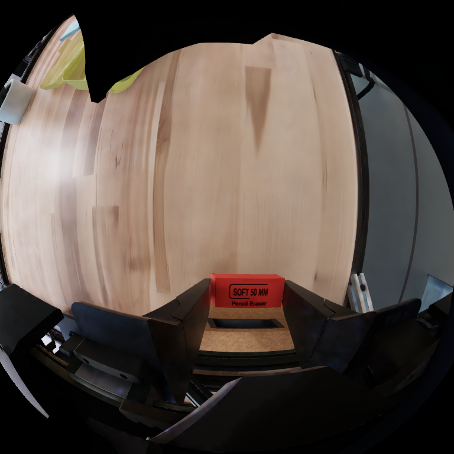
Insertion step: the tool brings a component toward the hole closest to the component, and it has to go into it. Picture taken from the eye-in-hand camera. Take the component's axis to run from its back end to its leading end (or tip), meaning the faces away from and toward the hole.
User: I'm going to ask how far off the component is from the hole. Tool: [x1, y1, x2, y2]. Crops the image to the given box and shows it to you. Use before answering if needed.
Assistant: [200, 260, 350, 410]
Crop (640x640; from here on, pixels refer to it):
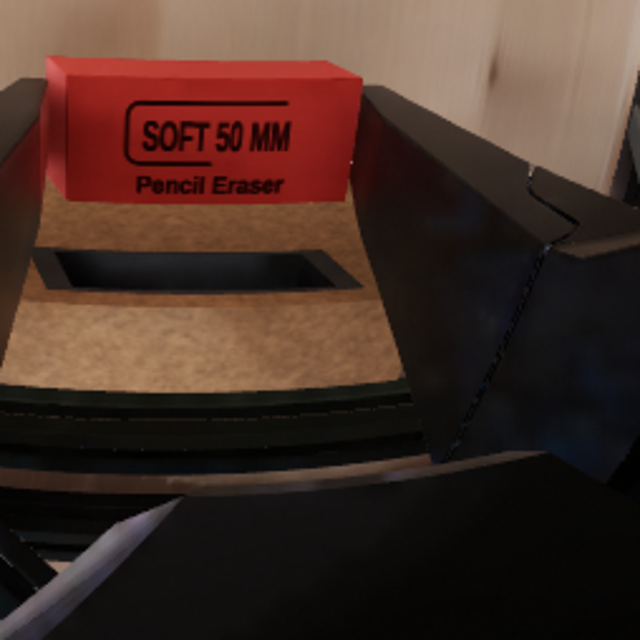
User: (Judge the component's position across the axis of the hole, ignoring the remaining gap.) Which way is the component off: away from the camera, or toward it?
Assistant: toward
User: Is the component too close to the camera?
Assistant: Yes.
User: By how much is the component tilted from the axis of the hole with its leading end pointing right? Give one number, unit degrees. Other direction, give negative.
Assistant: 0
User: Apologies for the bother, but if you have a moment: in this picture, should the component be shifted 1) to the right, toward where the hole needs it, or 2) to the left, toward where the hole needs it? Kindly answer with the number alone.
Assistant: 1
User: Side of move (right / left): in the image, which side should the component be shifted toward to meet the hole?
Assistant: Right
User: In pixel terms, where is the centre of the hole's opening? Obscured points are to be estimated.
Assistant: (192, 272)
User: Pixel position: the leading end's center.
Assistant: (194, 192)
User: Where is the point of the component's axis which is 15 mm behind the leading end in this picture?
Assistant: (201, 102)
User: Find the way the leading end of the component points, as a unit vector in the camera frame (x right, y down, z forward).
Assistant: [-0.03, 0.99, 0.13]
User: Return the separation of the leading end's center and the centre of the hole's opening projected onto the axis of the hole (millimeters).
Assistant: 21.1 mm
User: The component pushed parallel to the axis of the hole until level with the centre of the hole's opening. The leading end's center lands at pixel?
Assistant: (184, 302)
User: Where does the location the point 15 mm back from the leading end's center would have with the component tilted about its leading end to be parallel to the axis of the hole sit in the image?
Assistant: (201, 101)
